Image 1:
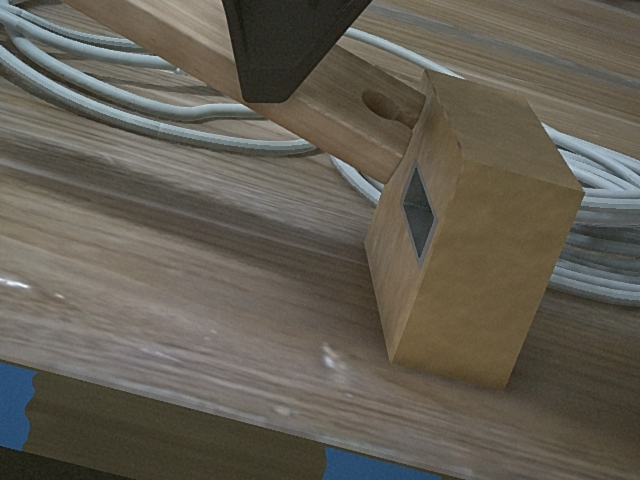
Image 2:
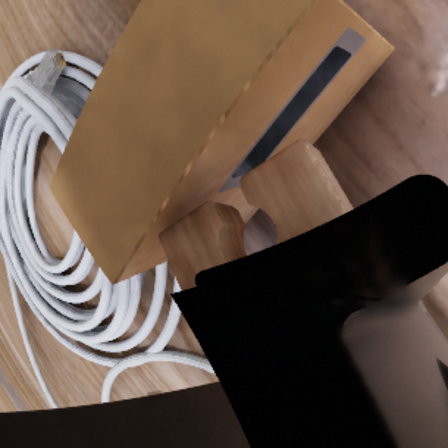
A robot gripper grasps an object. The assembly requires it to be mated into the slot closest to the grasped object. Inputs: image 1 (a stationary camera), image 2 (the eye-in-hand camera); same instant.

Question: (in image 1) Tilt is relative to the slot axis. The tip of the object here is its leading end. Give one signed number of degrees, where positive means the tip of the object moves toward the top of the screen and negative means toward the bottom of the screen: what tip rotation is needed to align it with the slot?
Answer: 14.4
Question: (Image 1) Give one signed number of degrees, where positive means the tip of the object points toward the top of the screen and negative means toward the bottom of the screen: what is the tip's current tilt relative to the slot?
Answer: -14.4
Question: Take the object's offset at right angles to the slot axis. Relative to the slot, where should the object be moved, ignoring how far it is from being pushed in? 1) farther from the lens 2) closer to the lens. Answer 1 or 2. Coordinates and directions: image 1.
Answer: 2
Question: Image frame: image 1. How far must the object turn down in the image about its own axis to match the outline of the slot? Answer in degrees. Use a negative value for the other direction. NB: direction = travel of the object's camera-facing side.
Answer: -14.2
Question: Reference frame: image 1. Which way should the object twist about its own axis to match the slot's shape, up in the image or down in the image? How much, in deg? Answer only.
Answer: 14.2° up
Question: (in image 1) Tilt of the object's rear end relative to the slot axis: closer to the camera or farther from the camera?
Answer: farther
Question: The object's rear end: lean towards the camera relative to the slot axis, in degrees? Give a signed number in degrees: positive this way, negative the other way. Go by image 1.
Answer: -6.8
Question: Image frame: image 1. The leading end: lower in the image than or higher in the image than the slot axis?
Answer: higher
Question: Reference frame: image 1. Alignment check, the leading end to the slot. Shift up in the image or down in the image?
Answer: down
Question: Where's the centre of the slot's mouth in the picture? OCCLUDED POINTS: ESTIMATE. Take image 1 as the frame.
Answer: [417, 210]
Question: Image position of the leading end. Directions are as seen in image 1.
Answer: [407, 140]
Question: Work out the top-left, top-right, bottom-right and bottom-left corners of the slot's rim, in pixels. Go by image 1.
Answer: [416, 166], [434, 218], [419, 259], [402, 203]
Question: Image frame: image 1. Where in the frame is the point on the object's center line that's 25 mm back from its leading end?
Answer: [332, 96]
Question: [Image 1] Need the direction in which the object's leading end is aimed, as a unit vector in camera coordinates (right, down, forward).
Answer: [0.87, 0.49, 0.07]
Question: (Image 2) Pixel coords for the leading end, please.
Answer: [235, 191]
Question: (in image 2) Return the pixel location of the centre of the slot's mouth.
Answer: [290, 115]
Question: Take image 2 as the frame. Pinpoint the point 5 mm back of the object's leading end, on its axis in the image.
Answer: [245, 212]
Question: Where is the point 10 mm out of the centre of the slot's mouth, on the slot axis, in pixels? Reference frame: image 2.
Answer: [320, 145]
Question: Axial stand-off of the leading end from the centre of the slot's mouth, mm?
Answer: 5.8 mm
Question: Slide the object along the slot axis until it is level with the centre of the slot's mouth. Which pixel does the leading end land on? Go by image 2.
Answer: [218, 172]
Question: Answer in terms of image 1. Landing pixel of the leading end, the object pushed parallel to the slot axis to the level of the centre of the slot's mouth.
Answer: [426, 145]
